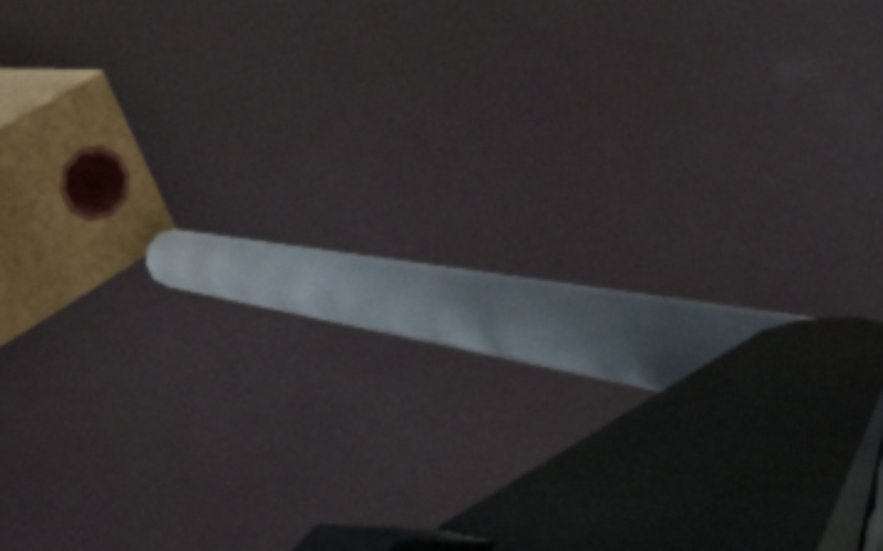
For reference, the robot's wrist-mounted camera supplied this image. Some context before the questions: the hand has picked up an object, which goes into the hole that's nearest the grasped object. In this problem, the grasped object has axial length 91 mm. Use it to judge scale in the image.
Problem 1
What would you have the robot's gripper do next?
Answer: Swing the object's tail end 4° down in the image and 4° closer to the camera, pivoting on its leading end. Move the object 6 mm up in the image and 10 mm closer to the camera. Then guide it straight in.
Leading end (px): (167, 257)
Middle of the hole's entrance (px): (95, 183)
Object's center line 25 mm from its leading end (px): (304, 281)
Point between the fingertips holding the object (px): (878, 330)
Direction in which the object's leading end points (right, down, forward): [-0.51, -0.08, 0.86]

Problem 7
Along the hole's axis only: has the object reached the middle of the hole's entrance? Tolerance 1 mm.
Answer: Yes
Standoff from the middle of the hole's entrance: 1 mm
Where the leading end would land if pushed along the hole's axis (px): (164, 256)
